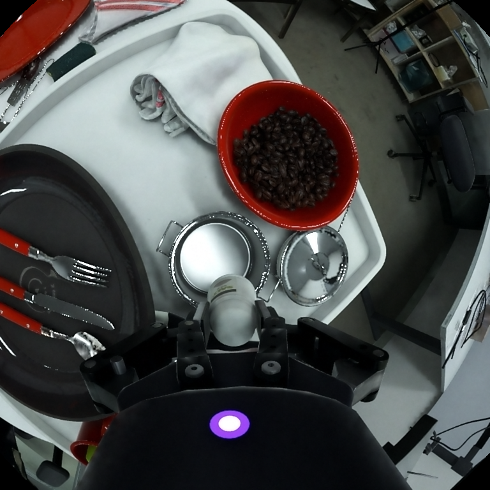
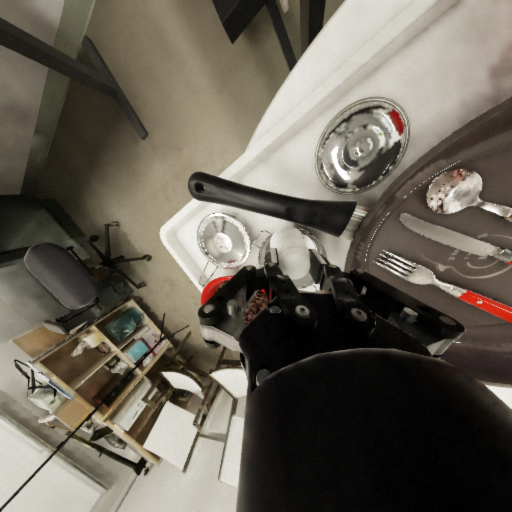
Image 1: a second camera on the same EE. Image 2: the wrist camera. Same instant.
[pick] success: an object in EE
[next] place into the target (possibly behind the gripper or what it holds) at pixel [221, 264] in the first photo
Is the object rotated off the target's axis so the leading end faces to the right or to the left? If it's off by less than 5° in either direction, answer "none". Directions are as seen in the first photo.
Right

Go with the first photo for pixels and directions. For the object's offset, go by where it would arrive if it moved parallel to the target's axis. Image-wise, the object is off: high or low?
Low

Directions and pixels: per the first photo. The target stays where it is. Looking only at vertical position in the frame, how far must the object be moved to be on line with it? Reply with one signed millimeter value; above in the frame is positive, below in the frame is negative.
+30.9 mm
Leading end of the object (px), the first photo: x=231, y=297
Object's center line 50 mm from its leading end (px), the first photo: x=233, y=318
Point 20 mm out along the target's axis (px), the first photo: x=226, y=268
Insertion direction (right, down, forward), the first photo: [-0.29, -0.10, 0.95]
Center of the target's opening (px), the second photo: x=290, y=261
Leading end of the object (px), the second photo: x=287, y=242
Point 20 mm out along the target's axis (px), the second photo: x=288, y=268
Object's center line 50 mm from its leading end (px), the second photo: x=292, y=259
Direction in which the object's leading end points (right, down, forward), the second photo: [0.07, -0.43, 0.90]

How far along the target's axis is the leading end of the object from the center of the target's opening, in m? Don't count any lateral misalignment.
Hard to tell at this size: about 0.0000 to 0.0210 m. A closer look would help.
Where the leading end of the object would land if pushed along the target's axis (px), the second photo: x=287, y=241
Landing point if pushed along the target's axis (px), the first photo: x=230, y=295
